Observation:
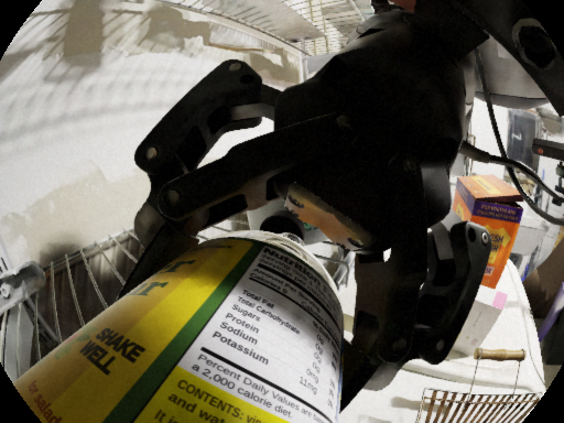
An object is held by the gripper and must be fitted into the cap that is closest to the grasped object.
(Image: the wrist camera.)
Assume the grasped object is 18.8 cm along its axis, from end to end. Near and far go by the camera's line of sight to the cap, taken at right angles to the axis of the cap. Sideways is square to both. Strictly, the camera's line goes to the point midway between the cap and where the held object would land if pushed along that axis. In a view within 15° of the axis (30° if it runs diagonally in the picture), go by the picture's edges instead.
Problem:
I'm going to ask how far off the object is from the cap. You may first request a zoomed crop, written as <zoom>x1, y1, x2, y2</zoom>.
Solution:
<zoom>170, 180, 370, 380</zoom>
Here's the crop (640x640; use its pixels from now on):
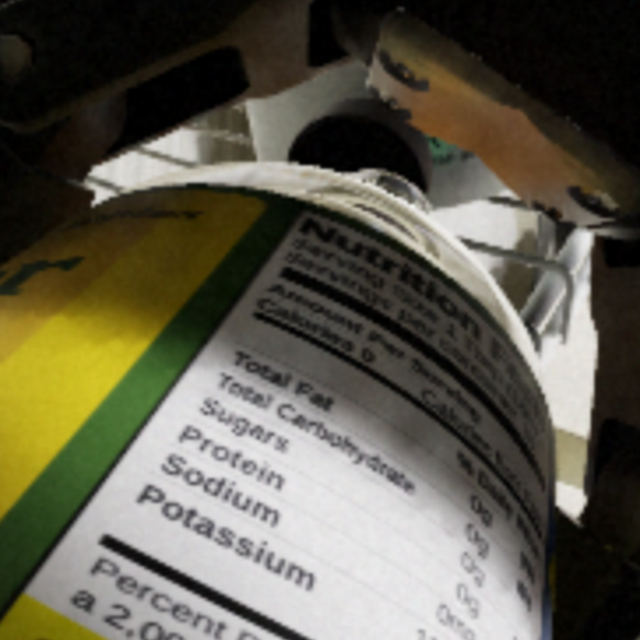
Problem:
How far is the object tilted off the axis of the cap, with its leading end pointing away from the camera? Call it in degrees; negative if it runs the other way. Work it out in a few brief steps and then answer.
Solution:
If it were straight, the object would be seen about 35° from end-on
It's seen about 27° from end-on
Its tail end leans 35 - 27 = 8° toward the camera, so its leading end points away from the camera
So: +8
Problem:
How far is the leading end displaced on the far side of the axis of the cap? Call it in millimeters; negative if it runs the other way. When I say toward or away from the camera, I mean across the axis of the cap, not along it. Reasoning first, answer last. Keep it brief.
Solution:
Leading end at [376, 225], cap at [353, 181]
Gap along the axis ≈ 4.8 mm
Pushed straight in, it lands at [382, 213]
Its miss has a component of 13.1 px away from the camera
Scale that way ≈ 4.06 px/mm
Offset = 13.1 / 4.06 = 3.2 mm
So: +3.2
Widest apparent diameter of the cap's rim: 133 px
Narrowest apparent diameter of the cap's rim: 111 px
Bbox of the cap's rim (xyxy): [292, 121, 417, 238]
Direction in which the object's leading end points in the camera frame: [0.24, -0.25, 0.94]
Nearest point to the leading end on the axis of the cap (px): [346, 192]
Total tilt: 7°
